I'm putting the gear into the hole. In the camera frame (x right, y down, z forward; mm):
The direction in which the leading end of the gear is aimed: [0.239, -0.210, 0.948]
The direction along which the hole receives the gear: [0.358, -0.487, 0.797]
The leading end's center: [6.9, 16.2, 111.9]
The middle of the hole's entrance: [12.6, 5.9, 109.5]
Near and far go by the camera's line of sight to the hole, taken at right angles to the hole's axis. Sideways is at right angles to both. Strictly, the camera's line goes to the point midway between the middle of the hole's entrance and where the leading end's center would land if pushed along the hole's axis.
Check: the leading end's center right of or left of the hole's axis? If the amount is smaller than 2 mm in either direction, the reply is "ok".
ok
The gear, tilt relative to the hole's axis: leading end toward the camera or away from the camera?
away
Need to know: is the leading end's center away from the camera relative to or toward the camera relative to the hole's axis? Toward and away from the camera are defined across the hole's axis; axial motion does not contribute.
away
